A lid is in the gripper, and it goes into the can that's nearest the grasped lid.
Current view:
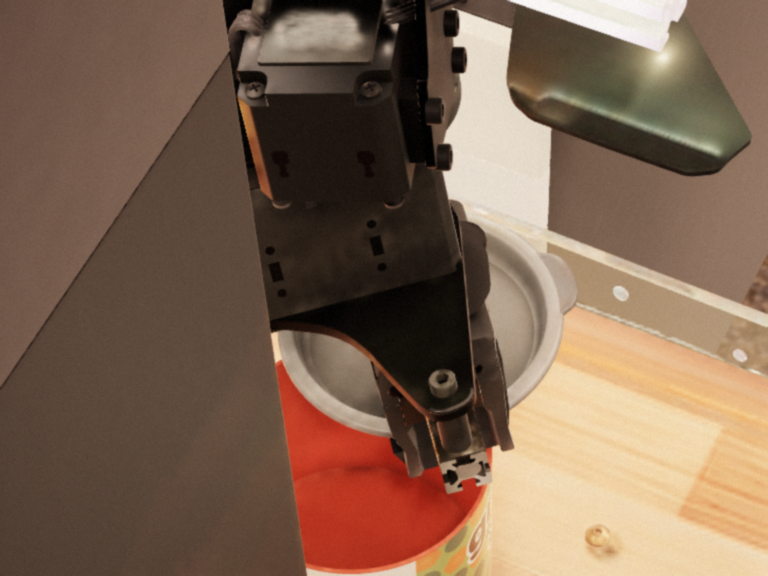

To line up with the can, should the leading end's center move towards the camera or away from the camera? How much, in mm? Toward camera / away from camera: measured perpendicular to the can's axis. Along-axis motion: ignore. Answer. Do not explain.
Towards, 28.1 mm
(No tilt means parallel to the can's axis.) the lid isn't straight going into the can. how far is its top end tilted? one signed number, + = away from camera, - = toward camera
+1.9°
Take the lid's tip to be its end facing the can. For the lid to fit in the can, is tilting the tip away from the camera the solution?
Yes
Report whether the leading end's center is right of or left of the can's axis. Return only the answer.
Right
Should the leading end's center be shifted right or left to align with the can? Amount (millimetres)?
Left, 16.7 mm
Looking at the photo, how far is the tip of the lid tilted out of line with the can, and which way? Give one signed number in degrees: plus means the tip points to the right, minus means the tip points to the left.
3.6°
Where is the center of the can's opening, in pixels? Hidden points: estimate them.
(353, 454)
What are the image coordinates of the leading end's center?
(421, 335)
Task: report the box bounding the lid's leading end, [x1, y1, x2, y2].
[303, 242, 541, 433]
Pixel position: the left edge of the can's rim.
(218, 458)
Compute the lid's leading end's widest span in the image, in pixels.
240 px
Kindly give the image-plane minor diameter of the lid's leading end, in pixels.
189 px
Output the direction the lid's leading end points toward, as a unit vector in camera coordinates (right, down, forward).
[0.08, 0.62, 0.78]
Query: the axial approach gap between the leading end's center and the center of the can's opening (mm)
6.4 mm
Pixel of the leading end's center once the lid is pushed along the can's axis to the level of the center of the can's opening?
(422, 351)
